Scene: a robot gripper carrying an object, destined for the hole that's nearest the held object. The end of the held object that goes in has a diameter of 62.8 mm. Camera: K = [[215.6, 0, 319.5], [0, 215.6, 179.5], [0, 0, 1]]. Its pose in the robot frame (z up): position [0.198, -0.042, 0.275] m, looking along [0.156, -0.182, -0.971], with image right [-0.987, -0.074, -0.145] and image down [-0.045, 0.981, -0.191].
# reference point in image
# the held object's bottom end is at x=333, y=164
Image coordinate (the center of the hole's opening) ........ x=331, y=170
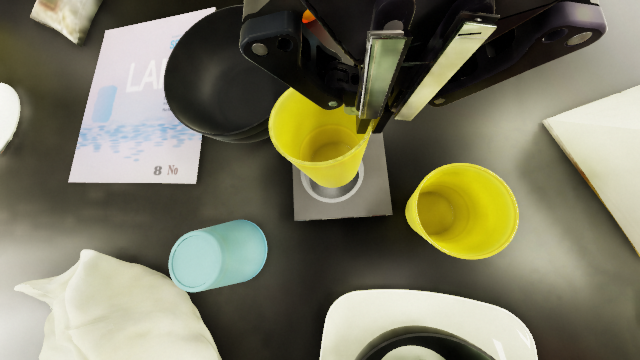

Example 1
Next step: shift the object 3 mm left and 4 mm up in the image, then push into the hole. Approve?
Not yet. That move goes the wrong way. Swing the object's back end 10 deg down in the image, pivoting on its leading end. Shift the object 3 mm left and 4 mm down in the image. Then slide it straight in.
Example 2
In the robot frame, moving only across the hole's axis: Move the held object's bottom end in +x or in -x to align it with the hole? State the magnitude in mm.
+x, 3 mm
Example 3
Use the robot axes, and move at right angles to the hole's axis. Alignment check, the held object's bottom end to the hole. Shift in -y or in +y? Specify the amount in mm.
+y, 4 mm
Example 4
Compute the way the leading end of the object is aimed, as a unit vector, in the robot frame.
[-0.05, 0.16, -0.99]
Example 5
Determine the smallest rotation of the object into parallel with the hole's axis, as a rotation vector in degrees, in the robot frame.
[-9, -3, 0]
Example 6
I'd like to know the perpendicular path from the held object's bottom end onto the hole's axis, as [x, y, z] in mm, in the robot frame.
[2.9, 4.2, 0.0]
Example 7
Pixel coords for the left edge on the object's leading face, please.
x=308, y=165
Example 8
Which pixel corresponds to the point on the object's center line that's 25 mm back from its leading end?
x=330, y=153
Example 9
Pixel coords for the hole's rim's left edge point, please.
x=304, y=171
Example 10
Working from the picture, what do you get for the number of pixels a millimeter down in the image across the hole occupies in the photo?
0.9
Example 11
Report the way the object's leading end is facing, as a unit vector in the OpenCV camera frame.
[0.18, 0.35, 0.92]
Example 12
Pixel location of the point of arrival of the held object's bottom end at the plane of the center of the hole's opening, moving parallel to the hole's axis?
x=334, y=167
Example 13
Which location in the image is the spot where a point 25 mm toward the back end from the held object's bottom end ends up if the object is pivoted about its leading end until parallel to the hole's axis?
x=331, y=157
